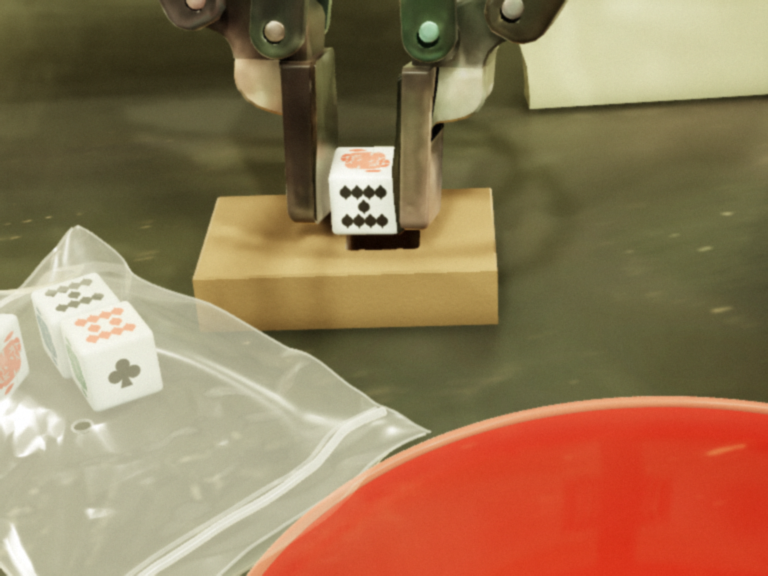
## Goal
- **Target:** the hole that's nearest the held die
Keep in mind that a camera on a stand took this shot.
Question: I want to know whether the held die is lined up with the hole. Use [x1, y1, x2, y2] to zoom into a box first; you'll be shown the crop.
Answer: [270, 120, 460, 310]
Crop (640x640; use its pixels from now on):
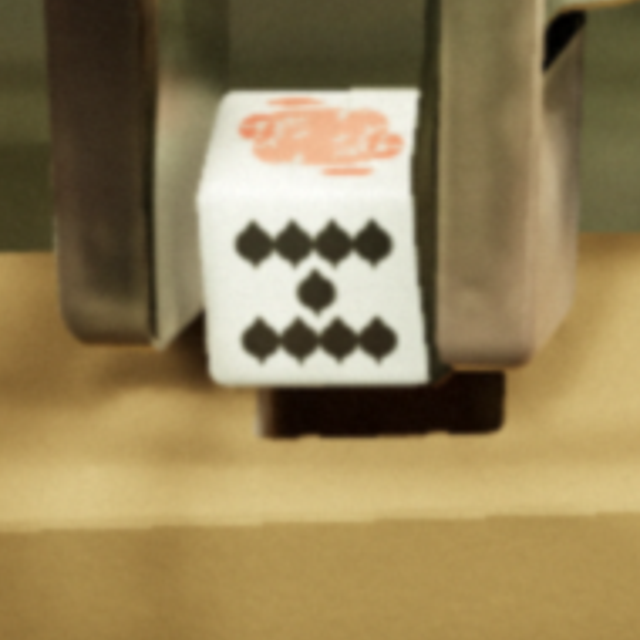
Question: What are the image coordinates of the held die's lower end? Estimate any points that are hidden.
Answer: (332, 335)
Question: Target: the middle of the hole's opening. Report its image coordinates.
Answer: (382, 376)
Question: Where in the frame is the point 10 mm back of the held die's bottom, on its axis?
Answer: (323, 210)
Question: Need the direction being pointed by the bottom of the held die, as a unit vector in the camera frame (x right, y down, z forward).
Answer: [0.06, 0.85, 0.53]
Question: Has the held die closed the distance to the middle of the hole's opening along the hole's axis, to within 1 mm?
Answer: yes
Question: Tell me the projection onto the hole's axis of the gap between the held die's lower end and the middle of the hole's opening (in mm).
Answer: 0.8
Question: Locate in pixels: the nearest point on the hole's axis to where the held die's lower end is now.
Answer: (381, 366)
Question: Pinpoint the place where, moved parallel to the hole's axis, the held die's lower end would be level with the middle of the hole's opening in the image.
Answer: (332, 345)
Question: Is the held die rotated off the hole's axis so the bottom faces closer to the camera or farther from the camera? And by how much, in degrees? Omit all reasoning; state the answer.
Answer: 1° farther
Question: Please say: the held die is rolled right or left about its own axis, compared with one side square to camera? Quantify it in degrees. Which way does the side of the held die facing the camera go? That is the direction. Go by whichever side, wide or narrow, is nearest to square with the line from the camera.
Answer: 7° left
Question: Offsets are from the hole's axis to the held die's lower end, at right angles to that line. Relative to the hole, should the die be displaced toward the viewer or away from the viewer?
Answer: Toward the viewer
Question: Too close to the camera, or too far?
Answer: Too far.
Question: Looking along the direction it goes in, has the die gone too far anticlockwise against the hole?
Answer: No
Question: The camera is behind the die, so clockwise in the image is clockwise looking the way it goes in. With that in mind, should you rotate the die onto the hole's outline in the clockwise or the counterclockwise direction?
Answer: Rotate it in the counterclockwise direction.
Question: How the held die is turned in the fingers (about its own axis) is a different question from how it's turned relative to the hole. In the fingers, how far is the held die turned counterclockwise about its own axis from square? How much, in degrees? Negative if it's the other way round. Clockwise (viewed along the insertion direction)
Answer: 8
